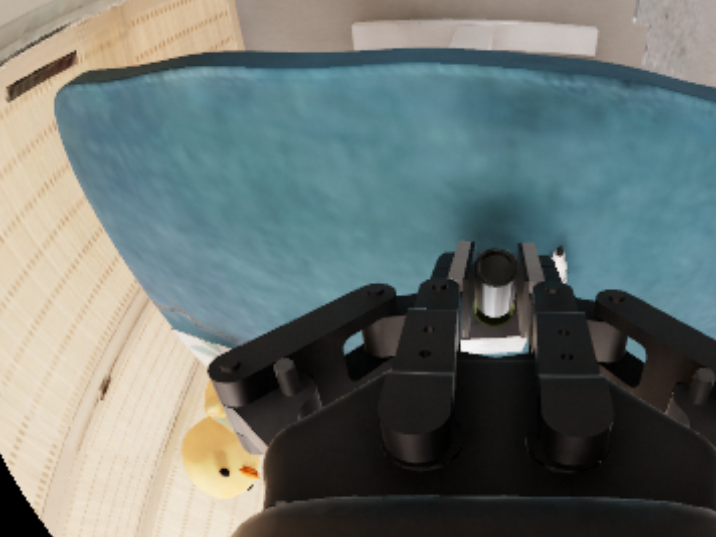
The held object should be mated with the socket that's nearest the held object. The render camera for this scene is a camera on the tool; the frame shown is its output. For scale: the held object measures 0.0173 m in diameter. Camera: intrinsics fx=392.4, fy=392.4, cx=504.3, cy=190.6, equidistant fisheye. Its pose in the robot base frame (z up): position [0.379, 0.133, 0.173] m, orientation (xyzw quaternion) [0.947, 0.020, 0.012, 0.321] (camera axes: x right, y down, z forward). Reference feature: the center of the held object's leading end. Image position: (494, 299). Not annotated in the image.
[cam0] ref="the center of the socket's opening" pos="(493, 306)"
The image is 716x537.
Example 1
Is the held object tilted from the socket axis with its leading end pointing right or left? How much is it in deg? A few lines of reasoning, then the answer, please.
Leading end at (494, 299)
30 mm back along its center line: (495, 276)
If it were straight, that would be at (496, 275)
The difference has a component of 0.7 px left
At about 2.56 px/mm, that's 0.7 / 2.56 = 0.3 mm
Its back end leans asin(0.3 / 30) = 1° that way, so its leading end points right
=> 1° right
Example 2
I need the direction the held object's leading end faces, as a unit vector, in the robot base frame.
[0.01, -0.95, -0.32]
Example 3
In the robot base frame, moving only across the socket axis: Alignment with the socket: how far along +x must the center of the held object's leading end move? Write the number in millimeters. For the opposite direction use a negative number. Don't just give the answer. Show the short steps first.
Move right ≈ -0.2 mm, along [1.00, -0.02, 0.05]
Move to the far side ≈ -0.9 mm, along [0.05, 0.31, -0.95]
x: -0.2 × 1.0 + -0.9 × 0.05 = -0.2 mm
=> -0.2
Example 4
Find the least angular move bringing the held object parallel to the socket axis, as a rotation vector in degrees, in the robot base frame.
[-1, 0, -1]
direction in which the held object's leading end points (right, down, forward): [-0.04, 0.55, 0.83]
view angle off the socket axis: 17°
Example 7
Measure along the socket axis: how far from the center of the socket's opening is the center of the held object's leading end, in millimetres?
Unclear from this far: about 0 to 19 mm. A closer look would help.
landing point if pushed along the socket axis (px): (494, 304)
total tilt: 1°
